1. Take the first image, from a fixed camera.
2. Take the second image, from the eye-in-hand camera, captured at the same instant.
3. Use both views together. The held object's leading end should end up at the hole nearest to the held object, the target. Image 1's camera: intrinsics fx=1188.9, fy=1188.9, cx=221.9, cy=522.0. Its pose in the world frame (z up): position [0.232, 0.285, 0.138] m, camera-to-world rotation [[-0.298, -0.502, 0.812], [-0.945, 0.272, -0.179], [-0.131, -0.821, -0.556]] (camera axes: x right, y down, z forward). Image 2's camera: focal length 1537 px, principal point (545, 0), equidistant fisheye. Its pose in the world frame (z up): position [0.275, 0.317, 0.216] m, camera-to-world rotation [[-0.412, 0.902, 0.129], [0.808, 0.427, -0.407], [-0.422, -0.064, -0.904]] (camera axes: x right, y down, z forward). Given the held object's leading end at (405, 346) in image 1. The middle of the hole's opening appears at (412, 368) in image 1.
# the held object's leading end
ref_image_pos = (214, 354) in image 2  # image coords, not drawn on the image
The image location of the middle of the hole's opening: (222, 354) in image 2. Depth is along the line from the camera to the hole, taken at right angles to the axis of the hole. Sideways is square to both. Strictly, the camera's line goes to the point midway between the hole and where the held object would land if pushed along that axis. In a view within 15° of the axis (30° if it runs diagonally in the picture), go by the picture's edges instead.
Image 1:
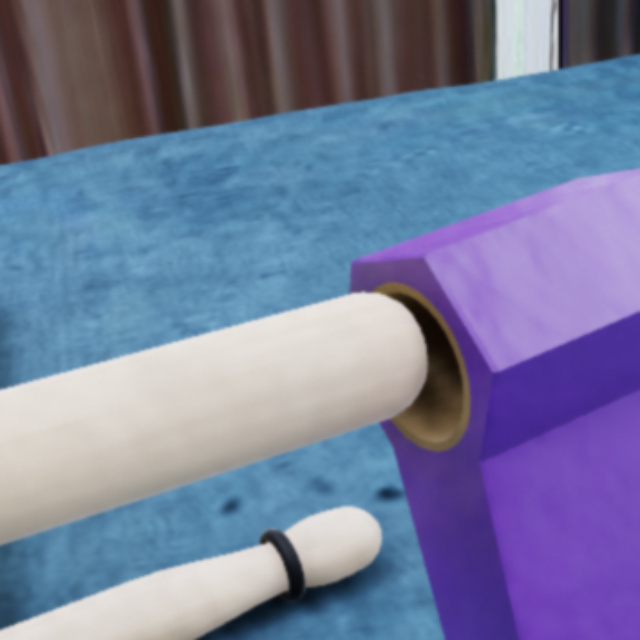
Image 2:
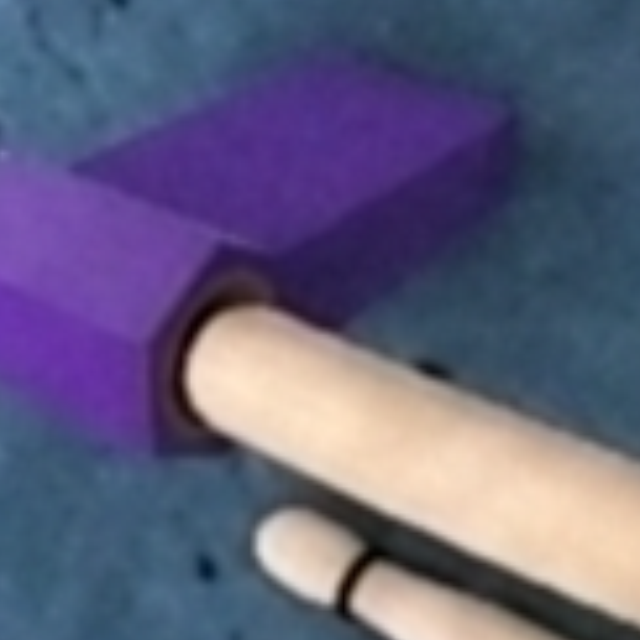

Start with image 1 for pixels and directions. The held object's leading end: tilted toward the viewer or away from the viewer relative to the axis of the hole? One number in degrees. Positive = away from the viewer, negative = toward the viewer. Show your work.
Leading end at (405, 346)
30 mm back along its center line: (181, 413)
If it were straight, that would be at (184, 435)
The difference has a component of 4.6 px toward the viewer
At about 3.29 px/mm, that's 4.6 / 3.29 = 1.4 mm
Its back end leans asin(1.4 / 30) = 3° that way, so its leading end points away from the viewer
So: +3
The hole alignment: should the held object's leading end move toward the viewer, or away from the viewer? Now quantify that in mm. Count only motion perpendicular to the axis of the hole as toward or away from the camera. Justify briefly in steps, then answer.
Image 1: leading end at (405, 346), hole at (412, 368)
Image 2: leading end at (214, 354), hole at (222, 354)
Let g be the gap along the axis, d the offset away from image 1's camera, and s the offset downward in image 1
s ≈ -2.7 mm
In image 1 it looks -0.2 mm out along the axis: 0.85 g + 0.53 d + 0.01 s = -0.2
In image 2 it looks 0.3 mm across the axis (down is positive): 0.6 d - 0.8 s = 0.3
Solving: g = 1.7 mm, d = -3.1 mm
So: 3.1 mm away
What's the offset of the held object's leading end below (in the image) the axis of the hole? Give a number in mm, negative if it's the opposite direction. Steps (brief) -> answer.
Leading end at (405, 346), hole at (412, 368)
Gap along the axis ≈ 1.7 mm
Pushed straight in, it lands at (417, 341)
Its miss has a component of 22.9 px toward the top of the picture
Scale that way ≈ 8.39 px/mm
Offset = 22.9 / 8.39 = 2.7 mm
So: -2.7
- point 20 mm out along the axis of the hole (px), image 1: (273, 426)
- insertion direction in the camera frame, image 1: [0.86, -0.38, 0.35]
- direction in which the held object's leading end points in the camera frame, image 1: [0.87, -0.30, 0.40]
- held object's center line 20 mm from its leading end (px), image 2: (346, 417)
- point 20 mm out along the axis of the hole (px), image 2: (360, 412)
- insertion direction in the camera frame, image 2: [-0.88, -0.22, 0.43]
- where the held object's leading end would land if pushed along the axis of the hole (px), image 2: (203, 349)
